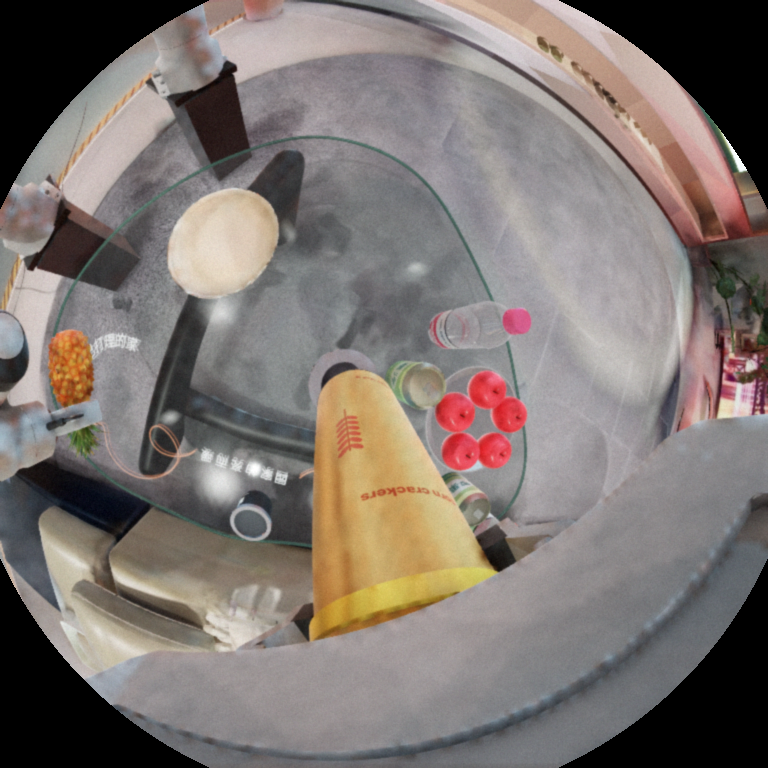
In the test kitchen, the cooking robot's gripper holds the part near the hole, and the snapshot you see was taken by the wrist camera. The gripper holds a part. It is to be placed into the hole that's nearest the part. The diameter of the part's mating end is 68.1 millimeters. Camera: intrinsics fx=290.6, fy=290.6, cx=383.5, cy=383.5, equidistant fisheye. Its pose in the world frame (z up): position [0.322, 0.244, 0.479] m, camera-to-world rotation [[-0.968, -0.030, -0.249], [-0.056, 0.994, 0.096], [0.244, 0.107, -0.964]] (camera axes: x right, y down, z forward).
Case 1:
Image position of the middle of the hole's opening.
[345, 386]
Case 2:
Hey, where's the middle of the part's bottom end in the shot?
[356, 405]
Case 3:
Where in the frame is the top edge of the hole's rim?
[344, 362]
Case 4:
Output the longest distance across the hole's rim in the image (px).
48 px
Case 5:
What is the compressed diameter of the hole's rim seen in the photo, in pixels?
47 px
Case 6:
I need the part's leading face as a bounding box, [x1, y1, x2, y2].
[317, 368, 393, 439]
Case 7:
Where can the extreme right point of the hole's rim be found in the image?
[368, 385]
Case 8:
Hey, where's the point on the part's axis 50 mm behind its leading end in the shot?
[362, 433]
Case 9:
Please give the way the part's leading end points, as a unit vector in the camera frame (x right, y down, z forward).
[-0.18, -0.34, 0.92]
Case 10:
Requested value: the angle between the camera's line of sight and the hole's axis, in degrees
9 degrees
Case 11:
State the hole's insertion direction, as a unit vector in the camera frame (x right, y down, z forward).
[-0.24, -0.11, 0.96]
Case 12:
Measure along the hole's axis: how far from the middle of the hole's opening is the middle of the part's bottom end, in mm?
Can't tell exactly when looking along the axis: about 166 to 211 mm. A look from the side would help.
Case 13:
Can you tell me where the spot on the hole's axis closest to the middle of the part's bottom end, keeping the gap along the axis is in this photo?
[368, 409]
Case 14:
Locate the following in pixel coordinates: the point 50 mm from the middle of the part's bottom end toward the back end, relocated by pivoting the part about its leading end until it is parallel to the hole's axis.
[366, 418]
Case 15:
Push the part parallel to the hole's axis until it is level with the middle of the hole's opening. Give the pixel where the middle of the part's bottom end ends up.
[337, 383]
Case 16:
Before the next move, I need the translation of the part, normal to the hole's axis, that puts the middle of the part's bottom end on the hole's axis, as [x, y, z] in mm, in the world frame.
[-11.4, 3.3, 0.0]
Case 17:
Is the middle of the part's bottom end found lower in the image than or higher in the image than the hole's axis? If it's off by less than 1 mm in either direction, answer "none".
higher
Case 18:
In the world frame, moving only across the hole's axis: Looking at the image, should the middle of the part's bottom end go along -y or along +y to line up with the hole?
+y
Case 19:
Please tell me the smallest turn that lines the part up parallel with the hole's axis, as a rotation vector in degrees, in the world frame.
[14, -3, 0]
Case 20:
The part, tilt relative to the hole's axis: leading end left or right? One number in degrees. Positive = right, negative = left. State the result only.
+3
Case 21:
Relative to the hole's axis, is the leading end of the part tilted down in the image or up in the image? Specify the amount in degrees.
up, 13 degrees
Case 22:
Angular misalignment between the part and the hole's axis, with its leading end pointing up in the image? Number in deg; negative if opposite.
+13
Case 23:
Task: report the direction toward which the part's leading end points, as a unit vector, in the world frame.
[-0.05, -0.24, -0.97]
